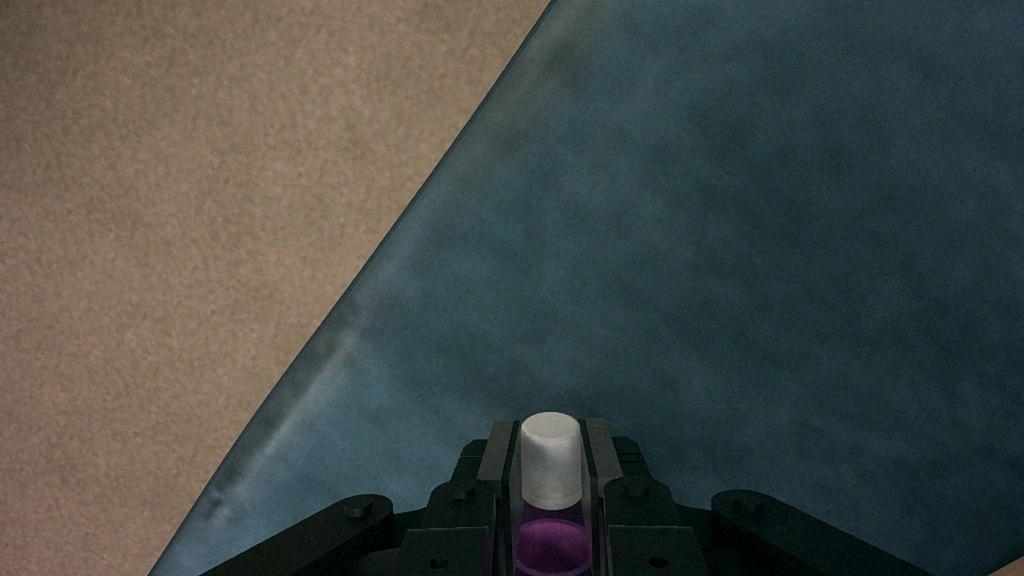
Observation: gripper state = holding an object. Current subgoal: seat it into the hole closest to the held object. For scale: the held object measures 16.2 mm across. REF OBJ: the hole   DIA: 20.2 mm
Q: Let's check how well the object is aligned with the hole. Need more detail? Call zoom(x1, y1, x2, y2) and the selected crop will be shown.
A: zoom(440, 306, 710, 576)
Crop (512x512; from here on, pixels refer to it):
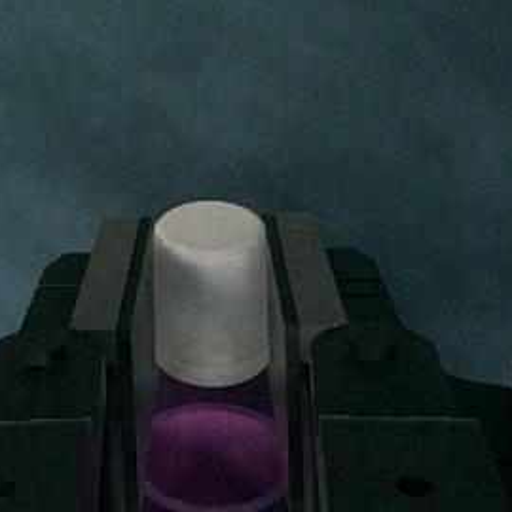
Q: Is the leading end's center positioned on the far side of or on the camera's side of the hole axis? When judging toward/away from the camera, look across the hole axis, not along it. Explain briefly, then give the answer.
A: Leading end at (212, 347), hole at (212, 455)
Gap along the axis ≈ 13.9 mm
Pushed straight in, it lands at (212, 439)
Its miss has a component of 16.4 px away from the camera
Scale that way ≈ 4.64 px/mm
Offset = 16.4 / 4.64 = 3.5 mm
Final answer: Far side
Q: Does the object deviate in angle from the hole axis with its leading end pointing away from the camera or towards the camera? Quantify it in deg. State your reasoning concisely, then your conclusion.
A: Leading end at (212, 347)
10 mm back along its center line: (211, 283)
If it were straight, that would be at (211, 279)
The difference has a component of 3.5 px towards the camera
At about 3.67 px/mm, that's 3.5 / 3.67 = 1.0 mm
Its back end leans asin(1.0 / 10) = 6° that way, so its leading end points away from the camera
Final answer: Away, 6°
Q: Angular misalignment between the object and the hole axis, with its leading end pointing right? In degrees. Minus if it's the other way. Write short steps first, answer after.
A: Leading end at (212, 347)
10 mm back along its center line: (211, 283)
If it were straight, that would be at (211, 279)
The difference has a component of 0.6 px left
At about 7.53 px/mm, that's 0.6 / 7.53 = 0.1 mm
Its back end leans asin(0.1 / 10) = 1° that way, so its leading end points right
Final answer: 1
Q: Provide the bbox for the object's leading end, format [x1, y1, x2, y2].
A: [152, 312, 272, 387]
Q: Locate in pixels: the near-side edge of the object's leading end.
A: (212, 387)
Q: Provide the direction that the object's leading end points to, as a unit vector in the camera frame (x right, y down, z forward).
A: [0.03, 0.95, 0.30]
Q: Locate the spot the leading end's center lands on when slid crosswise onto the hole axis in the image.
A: (211, 362)
